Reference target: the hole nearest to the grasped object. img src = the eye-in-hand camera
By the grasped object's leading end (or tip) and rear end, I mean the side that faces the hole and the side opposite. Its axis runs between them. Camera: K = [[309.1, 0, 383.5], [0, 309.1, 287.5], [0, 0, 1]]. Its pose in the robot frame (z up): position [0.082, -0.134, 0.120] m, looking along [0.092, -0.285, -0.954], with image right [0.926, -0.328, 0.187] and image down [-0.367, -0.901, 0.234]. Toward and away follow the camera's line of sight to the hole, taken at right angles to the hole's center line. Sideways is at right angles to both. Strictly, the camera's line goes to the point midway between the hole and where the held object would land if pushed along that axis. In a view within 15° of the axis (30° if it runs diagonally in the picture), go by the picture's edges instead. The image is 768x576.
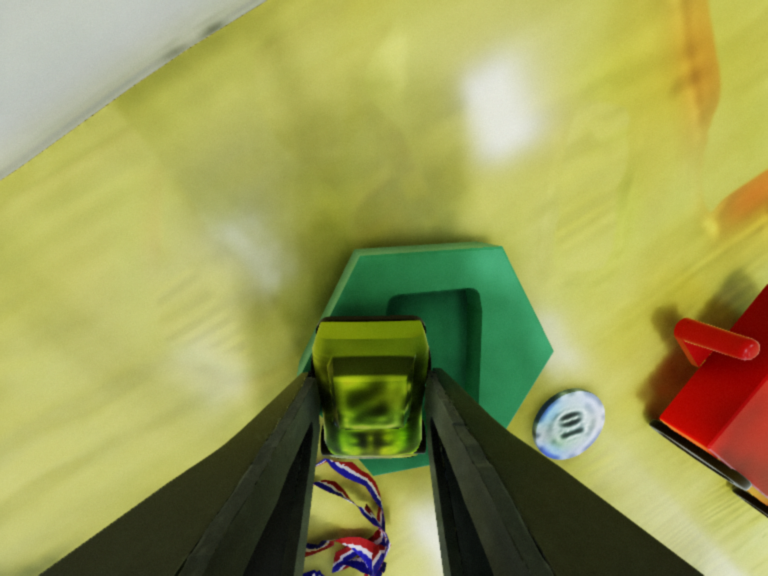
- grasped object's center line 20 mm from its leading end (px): (371, 439)
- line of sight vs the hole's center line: 34°

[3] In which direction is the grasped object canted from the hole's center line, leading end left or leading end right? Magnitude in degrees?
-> right, 13°

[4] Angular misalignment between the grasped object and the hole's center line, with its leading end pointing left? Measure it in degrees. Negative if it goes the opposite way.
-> -13

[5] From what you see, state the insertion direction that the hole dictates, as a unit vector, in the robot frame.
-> [0.00, 0.00, -1.00]
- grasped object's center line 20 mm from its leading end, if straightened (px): (384, 429)
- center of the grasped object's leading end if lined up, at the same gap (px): (442, 379)

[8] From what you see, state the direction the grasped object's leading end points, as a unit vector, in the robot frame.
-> [0.22, 0.11, -0.97]

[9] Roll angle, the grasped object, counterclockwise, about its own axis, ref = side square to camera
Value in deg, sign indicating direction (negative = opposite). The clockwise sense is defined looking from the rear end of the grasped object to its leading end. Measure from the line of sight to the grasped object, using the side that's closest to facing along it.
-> 2
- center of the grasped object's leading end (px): (373, 389)

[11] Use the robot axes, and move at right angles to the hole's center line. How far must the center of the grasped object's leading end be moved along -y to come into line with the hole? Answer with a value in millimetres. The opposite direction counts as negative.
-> 7.3

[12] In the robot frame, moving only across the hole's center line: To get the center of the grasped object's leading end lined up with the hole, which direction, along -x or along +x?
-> +x
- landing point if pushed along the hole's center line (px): (369, 377)
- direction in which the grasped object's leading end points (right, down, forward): [-0.02, -0.40, 0.92]
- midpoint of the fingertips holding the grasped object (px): (372, 386)
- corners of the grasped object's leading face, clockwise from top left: (313, 314), (428, 313), (420, 448), (328, 450)

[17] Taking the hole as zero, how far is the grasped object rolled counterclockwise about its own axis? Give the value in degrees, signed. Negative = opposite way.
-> -1
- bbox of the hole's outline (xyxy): [383, 286, 483, 444]
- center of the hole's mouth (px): (434, 368)

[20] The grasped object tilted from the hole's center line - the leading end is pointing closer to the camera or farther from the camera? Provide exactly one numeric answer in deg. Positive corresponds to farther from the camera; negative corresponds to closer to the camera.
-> -5

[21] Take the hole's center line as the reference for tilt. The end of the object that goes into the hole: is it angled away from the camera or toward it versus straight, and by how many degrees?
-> Toward the camera, 5°
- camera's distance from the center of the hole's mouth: 12.1 cm
